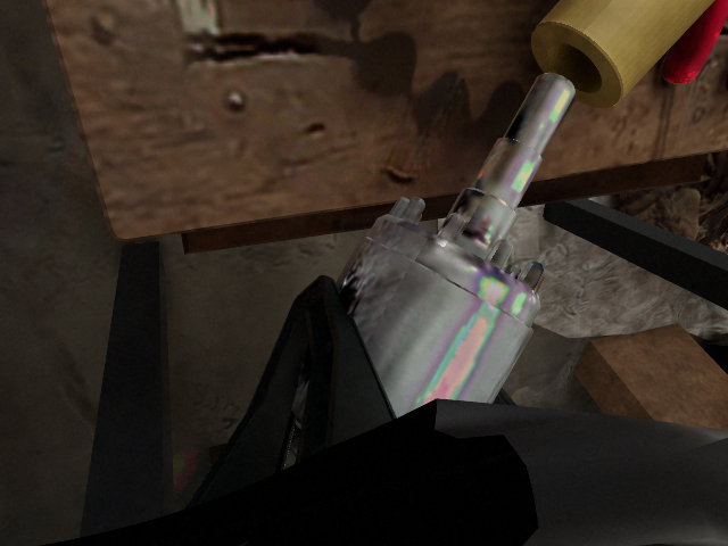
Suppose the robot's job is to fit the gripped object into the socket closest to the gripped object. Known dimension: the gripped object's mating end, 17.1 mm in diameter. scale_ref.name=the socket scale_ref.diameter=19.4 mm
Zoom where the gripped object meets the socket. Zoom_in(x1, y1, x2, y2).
zoom_in(280, 0, 700, 420)
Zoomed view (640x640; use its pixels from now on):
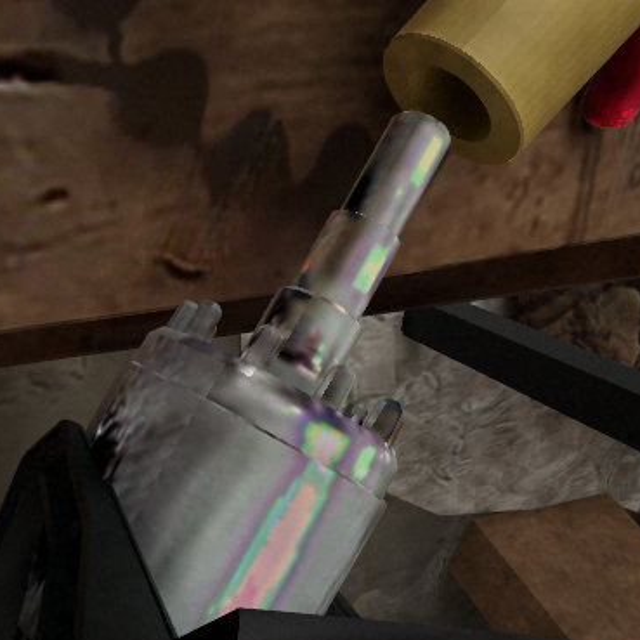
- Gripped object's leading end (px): (423, 126)
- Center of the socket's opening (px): (448, 104)
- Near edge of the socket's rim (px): (466, 84)
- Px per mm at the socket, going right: 5.2
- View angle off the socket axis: 64°
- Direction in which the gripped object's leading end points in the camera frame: [0.49, -0.87, -0.04]
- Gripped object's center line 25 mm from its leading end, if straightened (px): (327, 230)
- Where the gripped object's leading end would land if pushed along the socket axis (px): (462, 84)
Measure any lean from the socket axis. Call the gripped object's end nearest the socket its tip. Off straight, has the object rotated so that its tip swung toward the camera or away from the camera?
Away from the camera
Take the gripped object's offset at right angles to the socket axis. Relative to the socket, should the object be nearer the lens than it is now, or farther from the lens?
Farther
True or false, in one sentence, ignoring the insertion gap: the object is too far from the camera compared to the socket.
False, it is not too far from the camera.
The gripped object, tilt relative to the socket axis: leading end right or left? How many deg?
14° left
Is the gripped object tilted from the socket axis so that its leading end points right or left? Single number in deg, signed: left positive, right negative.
14
